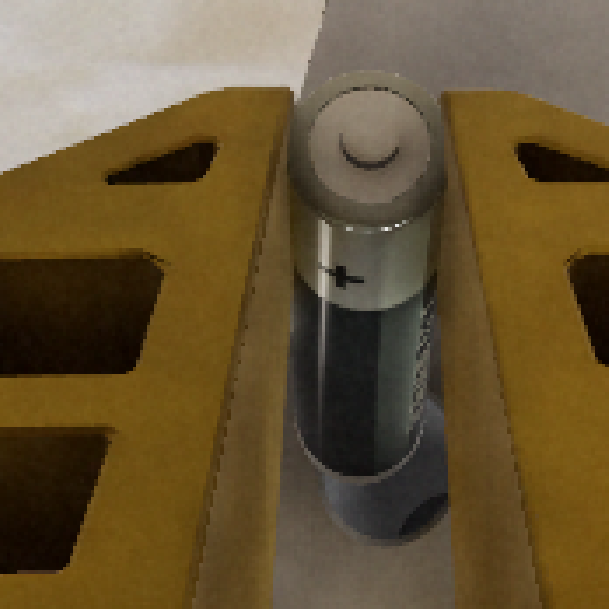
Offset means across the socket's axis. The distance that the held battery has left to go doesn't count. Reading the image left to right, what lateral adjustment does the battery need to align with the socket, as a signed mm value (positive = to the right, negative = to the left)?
+2 mm

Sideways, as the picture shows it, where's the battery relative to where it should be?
Too far left

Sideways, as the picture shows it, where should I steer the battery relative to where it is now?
Further right

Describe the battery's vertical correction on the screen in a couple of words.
Move it down

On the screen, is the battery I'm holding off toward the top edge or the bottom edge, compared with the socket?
top

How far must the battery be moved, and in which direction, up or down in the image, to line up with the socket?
2 mm down

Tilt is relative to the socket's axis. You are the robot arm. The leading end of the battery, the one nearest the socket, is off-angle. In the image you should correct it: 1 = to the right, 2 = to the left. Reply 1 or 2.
1

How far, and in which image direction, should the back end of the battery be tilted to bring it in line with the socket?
13.8° to the left
